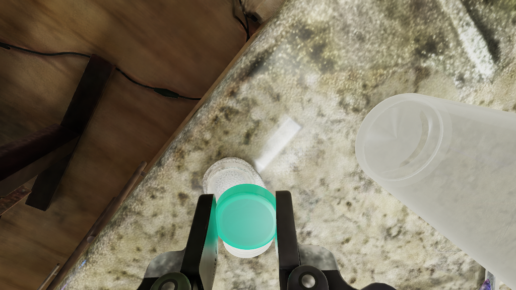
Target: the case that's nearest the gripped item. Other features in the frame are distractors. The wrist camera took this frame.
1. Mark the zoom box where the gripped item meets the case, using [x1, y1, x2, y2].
[170, 130, 300, 260]
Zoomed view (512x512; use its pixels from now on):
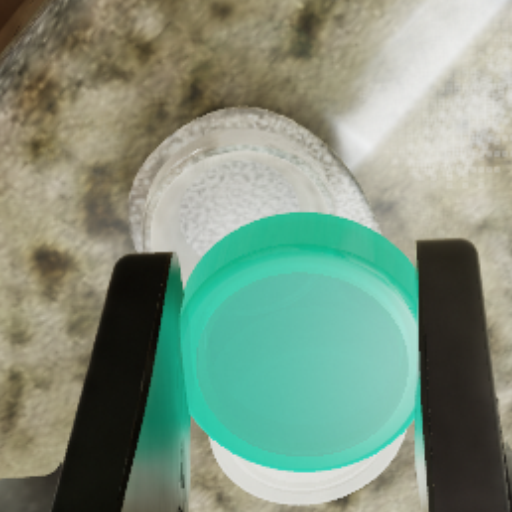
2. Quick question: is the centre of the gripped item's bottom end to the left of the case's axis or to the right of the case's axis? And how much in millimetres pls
Right, 6.5 mm
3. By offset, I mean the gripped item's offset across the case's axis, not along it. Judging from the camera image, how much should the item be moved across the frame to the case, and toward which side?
6.5 mm toward the left
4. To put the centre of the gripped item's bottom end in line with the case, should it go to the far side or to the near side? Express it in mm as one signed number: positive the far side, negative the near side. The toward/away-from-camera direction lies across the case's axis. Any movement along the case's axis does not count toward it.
-1.7
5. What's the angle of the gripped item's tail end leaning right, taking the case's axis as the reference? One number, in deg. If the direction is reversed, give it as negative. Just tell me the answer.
-8.6
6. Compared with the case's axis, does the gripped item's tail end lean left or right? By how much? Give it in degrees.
Left, 8.6°
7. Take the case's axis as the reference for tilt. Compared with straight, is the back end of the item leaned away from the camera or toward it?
Toward the camera
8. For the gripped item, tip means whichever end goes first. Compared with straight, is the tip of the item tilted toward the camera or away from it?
The tip is tilted 3.2° away from the camera.
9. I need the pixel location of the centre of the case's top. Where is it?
(242, 233)
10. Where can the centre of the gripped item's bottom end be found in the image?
(305, 326)
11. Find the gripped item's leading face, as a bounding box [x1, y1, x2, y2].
[179, 211, 432, 433]
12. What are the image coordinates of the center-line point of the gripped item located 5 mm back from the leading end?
(303, 349)
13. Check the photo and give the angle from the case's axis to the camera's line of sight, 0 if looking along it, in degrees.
29.0°
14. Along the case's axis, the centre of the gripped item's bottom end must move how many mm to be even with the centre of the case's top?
22.4 mm
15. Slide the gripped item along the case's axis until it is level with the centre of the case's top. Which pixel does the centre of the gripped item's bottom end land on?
(289, 236)
